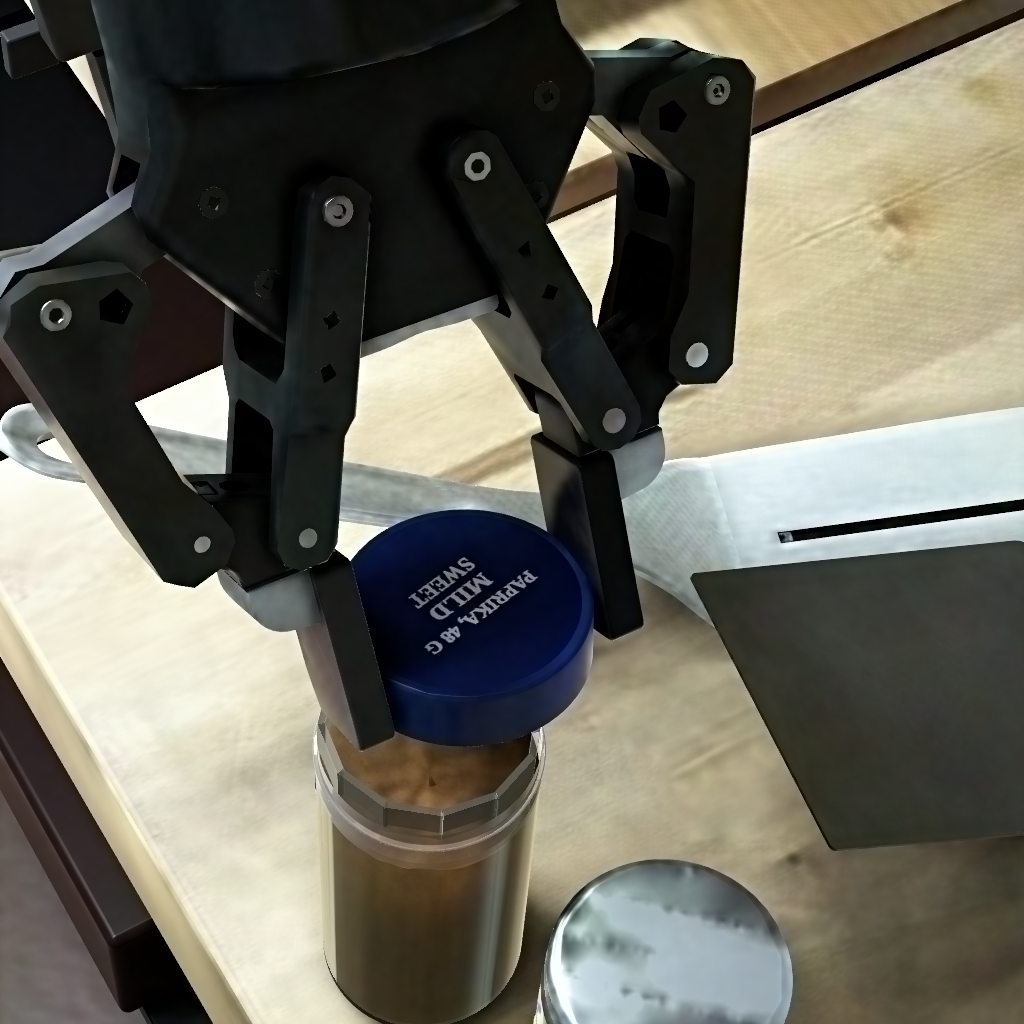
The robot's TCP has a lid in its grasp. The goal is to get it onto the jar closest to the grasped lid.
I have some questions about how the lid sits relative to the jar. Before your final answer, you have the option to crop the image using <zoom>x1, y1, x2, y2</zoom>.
<zoom>230, 480, 750, 1000</zoom>
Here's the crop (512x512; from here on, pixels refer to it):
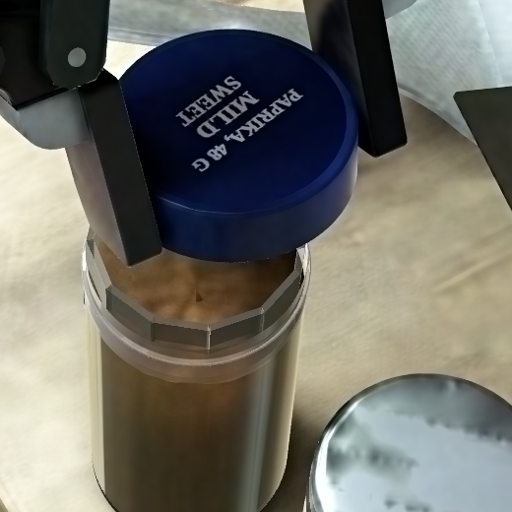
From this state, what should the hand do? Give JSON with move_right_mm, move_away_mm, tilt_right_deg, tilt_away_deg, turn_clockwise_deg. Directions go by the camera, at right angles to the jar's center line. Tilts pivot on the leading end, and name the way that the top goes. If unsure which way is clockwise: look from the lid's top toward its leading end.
{"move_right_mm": -5.4, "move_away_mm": -11.4, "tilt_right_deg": 3, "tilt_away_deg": -9, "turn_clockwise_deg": 0}
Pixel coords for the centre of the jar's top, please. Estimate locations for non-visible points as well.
(198, 231)
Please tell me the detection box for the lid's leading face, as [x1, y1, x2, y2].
[104, 71, 357, 263]
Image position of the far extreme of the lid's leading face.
(238, 71)
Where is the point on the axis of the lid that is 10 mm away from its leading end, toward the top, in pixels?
(231, 129)
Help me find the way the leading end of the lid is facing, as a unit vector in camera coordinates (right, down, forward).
[-0.02, 0.70, 0.72]
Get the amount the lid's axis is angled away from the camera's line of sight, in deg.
41.0°
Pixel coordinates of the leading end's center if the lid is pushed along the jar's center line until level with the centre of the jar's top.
(229, 182)
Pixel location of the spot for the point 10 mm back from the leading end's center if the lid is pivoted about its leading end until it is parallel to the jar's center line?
(233, 136)
